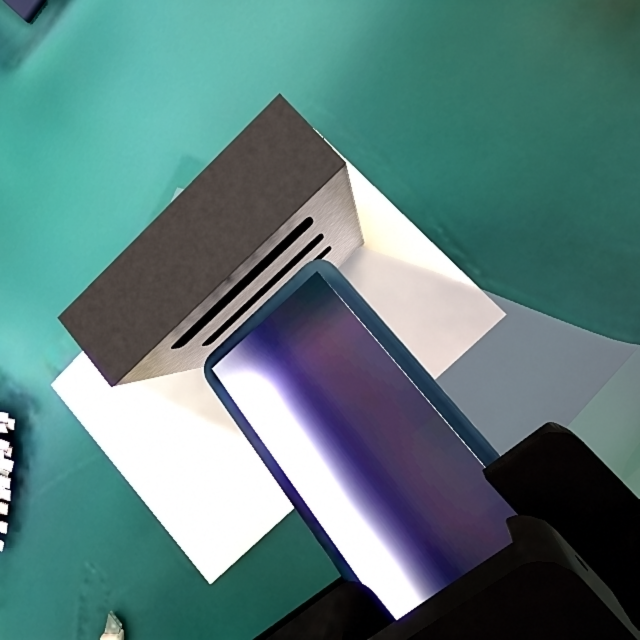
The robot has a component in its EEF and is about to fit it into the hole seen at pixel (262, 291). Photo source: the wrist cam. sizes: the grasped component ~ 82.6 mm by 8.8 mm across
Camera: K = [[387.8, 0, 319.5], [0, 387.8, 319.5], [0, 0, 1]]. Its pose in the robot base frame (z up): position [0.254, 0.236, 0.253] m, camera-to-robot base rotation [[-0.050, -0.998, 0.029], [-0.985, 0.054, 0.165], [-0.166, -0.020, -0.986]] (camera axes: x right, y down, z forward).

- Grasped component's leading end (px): (258, 310)
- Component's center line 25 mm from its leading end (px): (289, 351)
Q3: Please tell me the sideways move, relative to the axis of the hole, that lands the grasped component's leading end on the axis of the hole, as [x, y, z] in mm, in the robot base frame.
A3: [2.8, -3.4, -18.3]
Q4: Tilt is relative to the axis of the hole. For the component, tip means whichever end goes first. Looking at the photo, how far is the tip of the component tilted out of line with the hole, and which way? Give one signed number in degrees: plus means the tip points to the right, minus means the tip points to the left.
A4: 3°
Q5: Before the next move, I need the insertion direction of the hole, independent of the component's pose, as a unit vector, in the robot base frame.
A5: [0.78, 0.63, 0.00]
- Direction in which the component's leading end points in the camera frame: [-0.62, -0.75, 0.24]
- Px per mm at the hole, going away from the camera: 0.5
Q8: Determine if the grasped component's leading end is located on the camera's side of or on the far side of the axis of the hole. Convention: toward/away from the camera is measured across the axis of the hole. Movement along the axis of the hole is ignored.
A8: Camera's side
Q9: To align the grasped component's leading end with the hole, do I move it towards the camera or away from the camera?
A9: Away
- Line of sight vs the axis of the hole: 74°
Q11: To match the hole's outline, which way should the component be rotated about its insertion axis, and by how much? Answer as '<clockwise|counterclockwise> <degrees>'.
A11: clockwise 4
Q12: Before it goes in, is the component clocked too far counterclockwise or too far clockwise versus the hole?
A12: counterclockwise
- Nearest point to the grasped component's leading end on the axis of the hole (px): (275, 306)
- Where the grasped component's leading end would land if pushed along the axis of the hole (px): (244, 294)
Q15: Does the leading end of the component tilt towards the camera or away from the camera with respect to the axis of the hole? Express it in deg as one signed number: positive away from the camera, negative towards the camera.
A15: 7
